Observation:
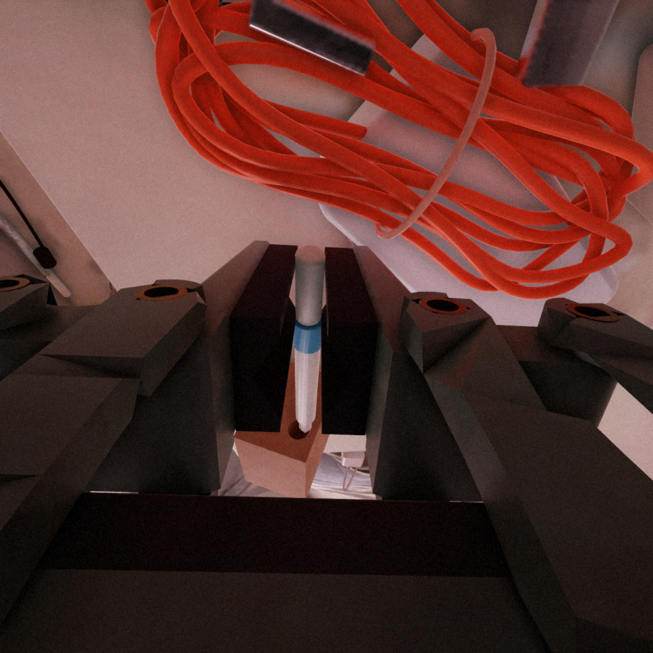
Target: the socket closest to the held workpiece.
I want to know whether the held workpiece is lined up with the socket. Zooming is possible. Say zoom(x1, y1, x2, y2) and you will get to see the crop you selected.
zoom(260, 390, 360, 490)
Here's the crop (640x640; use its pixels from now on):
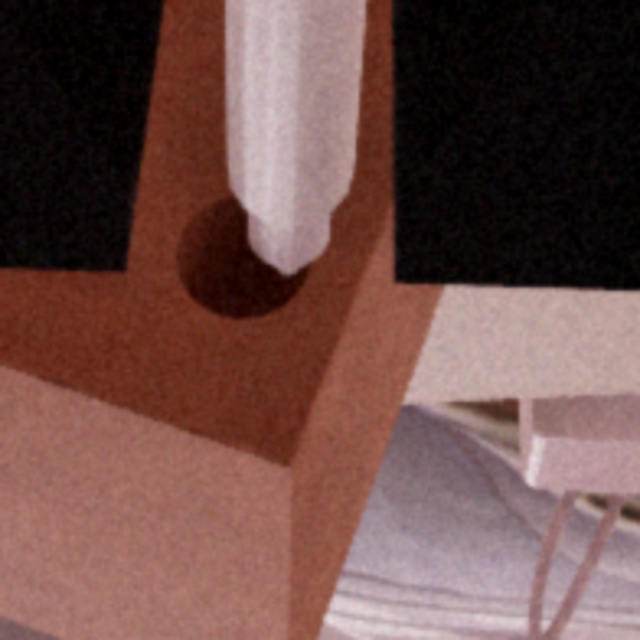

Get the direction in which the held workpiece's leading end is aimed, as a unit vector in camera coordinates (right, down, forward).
[-0.06, 0.63, 0.77]

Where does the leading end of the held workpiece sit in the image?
(287, 268)

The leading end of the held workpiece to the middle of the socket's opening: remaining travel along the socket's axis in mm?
6.0 mm

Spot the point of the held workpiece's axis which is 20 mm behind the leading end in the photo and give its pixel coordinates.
(291, 137)

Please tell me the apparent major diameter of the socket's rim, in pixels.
136

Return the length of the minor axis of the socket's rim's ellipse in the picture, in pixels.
122

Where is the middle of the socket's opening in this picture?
(243, 256)

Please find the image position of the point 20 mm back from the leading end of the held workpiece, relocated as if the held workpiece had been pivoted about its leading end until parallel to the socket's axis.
(290, 120)

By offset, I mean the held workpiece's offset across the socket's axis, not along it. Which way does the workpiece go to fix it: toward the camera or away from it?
Away from the camera, 4.1 mm.

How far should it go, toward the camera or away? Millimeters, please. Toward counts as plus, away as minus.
-4.1 mm

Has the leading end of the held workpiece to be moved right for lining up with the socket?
no

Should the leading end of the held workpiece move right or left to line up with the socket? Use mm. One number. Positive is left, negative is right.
+3.2

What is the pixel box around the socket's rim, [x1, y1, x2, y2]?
[176, 195, 310, 318]

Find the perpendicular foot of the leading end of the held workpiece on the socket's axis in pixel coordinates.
(243, 215)

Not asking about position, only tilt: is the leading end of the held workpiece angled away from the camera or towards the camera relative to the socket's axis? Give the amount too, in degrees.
3.5 degrees away

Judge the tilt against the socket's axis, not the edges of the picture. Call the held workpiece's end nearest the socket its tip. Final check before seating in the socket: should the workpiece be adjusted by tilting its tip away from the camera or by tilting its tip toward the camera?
It should be adjusted by tilting its tip 3.5° toward the camera.

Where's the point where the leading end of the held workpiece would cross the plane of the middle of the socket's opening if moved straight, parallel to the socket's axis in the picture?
(287, 307)

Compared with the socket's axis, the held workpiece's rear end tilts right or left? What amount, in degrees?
0.3 degrees right

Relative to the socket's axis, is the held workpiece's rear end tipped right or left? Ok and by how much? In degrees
0.3 degrees right
